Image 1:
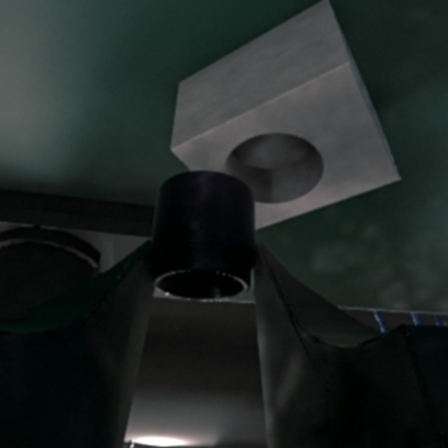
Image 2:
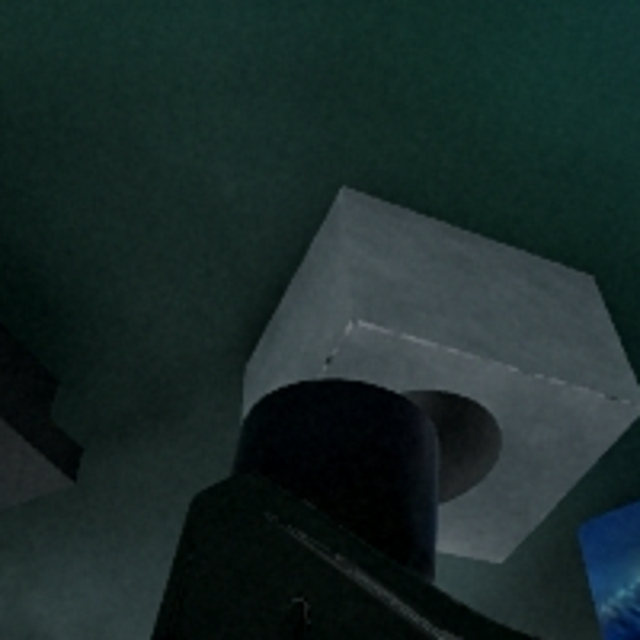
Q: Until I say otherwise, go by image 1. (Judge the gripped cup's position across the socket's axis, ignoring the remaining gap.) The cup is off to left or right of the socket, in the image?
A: Left

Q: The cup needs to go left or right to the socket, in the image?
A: Right

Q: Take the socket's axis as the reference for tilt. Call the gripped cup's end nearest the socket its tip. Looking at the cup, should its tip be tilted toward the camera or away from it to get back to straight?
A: away
